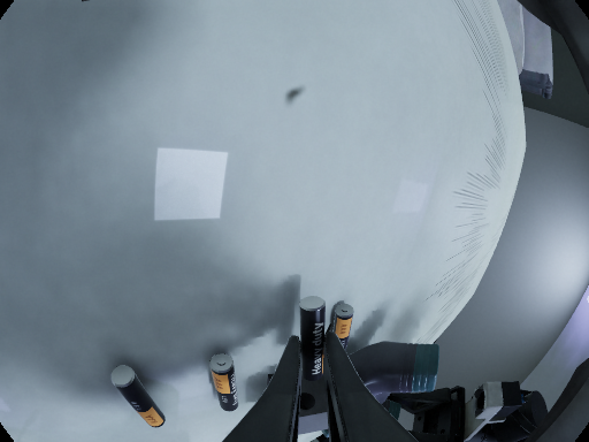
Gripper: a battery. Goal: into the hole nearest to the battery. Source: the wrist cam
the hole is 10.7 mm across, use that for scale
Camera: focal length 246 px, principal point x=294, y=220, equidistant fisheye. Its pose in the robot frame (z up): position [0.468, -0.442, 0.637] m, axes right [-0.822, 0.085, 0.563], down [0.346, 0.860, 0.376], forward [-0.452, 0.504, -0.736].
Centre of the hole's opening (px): x=305, y=401
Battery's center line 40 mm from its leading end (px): x=312, y=310
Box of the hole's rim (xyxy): [295, 392, 315, 409]
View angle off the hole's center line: 27.6°
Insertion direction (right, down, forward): [-0.13, 0.92, 0.37]
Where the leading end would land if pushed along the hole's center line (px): x=305, y=392
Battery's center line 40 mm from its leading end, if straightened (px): x=330, y=319
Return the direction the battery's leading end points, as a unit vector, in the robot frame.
[0.19, 0.96, 0.20]
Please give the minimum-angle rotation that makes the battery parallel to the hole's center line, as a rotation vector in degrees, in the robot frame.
[-11, 3, -4]
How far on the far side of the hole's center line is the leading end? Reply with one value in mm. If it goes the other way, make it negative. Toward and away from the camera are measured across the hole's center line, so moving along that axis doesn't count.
5.1
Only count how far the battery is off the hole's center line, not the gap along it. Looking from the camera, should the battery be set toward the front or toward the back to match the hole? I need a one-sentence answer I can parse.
It should be set toward the front.
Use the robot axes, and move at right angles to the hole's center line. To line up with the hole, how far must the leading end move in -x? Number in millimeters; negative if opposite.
-3.3
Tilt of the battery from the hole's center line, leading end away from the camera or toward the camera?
Toward
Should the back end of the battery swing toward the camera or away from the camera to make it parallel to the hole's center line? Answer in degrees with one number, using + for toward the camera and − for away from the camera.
3.9
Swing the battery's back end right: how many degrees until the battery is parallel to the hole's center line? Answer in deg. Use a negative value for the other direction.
11.2
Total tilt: 11.8°
